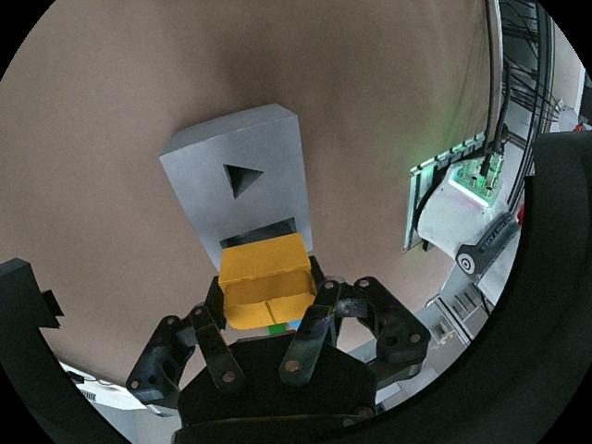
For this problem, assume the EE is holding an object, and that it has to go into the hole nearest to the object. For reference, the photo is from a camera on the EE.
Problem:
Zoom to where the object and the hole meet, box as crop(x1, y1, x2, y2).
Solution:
crop(160, 160, 320, 320)
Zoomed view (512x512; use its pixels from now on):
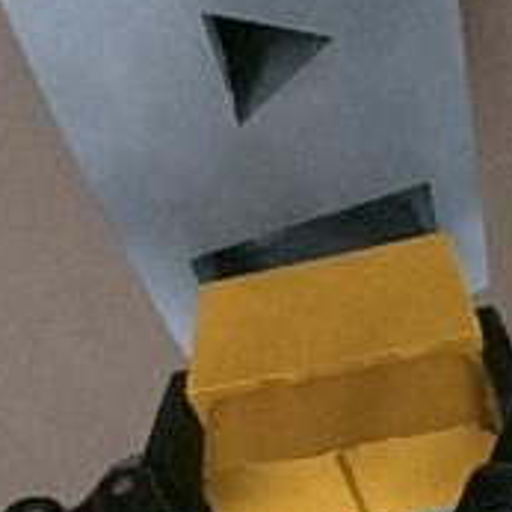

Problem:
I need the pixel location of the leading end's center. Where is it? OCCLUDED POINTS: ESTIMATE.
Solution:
(336, 306)

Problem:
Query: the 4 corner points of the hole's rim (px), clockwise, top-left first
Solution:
(187, 260), (429, 181), (444, 270), (230, 341)

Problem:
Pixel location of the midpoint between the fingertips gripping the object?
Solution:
(347, 366)

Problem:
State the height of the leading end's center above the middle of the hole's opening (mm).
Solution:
15.8 mm

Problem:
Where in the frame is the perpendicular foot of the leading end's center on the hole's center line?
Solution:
(337, 307)

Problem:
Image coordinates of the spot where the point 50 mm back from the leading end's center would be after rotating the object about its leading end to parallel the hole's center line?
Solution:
(395, 472)

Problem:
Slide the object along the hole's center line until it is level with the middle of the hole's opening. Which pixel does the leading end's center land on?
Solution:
(322, 265)

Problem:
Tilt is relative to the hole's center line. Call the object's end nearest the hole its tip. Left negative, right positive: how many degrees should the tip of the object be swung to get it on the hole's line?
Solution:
-9°

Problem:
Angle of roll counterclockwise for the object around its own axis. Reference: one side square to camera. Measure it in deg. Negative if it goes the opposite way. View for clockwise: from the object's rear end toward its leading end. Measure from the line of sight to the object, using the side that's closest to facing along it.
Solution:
10

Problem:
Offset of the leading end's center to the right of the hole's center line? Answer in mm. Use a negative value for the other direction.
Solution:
-0.1

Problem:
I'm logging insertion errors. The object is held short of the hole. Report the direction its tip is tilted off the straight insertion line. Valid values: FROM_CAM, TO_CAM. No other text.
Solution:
FROM_CAM

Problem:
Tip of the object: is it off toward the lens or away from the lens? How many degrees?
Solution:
Away from the lens, 9°

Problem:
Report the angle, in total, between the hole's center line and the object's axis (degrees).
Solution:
12°
